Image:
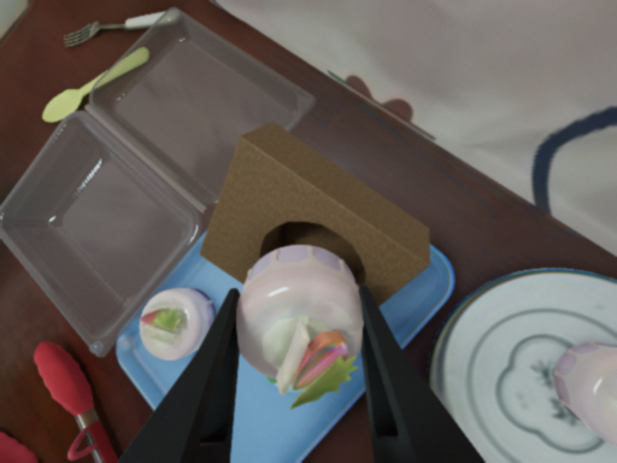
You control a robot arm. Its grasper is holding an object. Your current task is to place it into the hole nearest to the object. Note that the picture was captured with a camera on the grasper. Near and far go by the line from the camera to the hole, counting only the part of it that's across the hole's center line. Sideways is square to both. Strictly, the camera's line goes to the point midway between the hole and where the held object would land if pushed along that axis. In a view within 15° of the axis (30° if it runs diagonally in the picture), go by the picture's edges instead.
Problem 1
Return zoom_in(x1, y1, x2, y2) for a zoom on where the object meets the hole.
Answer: zoom_in(140, 140, 400, 400)
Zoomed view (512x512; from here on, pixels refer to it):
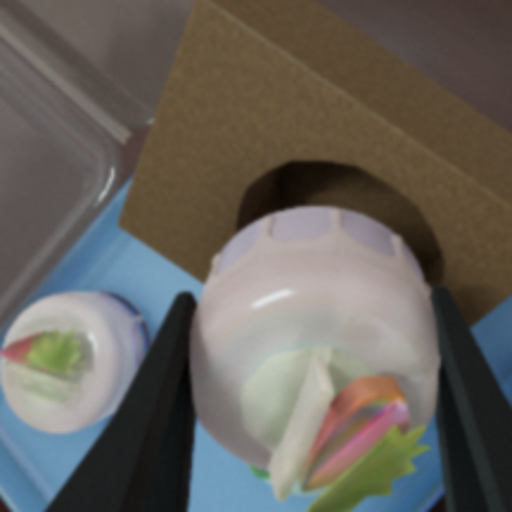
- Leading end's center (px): (316, 304)
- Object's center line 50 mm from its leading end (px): (314, 443)
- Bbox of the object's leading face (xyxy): [205, 205, 426, 388]
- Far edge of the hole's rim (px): (301, 319)
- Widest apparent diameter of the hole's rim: 222 px
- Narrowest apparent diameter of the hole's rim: 159 px
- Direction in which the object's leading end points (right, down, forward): [-0.02, -0.40, 0.92]
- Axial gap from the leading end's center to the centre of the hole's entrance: 14.4 mm
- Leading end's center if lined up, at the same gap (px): (318, 286)
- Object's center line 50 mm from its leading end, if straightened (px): (238, 454)
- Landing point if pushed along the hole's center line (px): (332, 274)
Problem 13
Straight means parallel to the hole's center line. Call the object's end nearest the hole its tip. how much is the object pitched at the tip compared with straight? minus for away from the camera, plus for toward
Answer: -16°
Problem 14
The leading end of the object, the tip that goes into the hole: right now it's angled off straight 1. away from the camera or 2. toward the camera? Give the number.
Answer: 1
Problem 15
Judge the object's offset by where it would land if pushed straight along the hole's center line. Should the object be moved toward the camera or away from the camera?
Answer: toward the camera
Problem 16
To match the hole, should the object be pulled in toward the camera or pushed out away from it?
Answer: Pulled in
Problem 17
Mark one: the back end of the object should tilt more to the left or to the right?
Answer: left
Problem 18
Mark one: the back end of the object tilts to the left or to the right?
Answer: right
